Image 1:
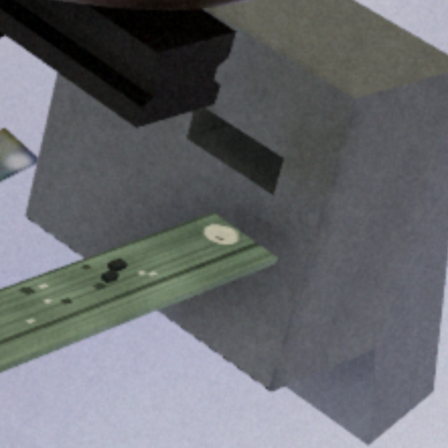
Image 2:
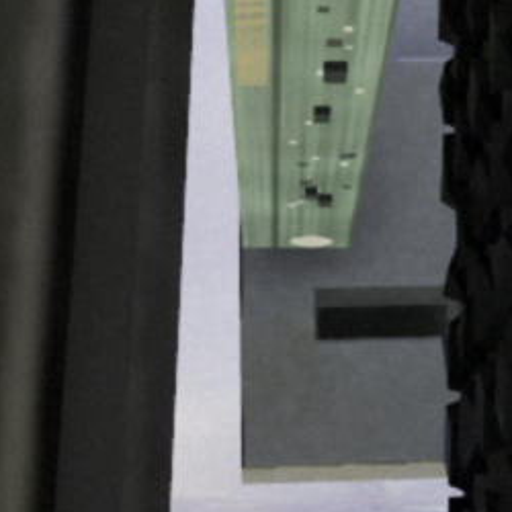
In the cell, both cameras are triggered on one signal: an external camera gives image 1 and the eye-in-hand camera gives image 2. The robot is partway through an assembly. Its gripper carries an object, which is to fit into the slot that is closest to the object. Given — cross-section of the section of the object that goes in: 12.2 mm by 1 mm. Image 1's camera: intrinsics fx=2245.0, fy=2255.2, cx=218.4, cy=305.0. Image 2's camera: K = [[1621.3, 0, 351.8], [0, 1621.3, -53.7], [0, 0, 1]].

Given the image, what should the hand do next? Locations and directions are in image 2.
Move the object 10.9 mm right and 6.4 mm toward the bottom of the picture. Then guide it straight in.
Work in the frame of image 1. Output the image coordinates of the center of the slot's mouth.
(234, 148)
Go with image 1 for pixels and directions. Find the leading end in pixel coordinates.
(244, 237)
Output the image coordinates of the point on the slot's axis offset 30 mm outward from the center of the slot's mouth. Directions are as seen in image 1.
(84, 192)
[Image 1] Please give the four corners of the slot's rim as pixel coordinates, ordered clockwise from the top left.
(196, 102), (284, 158), (273, 195), (186, 138)
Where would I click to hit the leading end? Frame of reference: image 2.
(296, 243)
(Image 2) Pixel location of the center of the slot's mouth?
(388, 312)
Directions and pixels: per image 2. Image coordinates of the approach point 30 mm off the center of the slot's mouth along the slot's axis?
(413, 261)
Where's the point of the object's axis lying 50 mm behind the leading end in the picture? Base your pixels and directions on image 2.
(304, 110)
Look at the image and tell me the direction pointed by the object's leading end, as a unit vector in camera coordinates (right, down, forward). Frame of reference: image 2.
[-0.05, 0.39, 0.92]
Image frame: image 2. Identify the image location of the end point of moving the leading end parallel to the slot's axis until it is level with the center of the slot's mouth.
(295, 256)
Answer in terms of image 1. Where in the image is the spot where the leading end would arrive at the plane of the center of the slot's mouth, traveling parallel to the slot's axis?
(278, 226)
